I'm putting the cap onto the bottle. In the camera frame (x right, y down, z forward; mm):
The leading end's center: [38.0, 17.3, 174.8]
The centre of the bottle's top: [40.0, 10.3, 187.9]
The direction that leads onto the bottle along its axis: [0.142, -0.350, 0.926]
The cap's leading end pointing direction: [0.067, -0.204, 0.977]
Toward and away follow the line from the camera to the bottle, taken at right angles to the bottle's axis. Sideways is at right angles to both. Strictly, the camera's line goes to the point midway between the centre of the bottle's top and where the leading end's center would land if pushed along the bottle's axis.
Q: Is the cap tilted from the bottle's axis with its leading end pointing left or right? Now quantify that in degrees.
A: left, 6 degrees
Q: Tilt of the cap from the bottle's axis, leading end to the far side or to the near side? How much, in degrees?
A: far side, 8 degrees
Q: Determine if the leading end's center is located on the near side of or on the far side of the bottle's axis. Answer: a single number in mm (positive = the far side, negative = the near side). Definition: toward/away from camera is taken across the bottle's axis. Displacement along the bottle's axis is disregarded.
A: 1.9
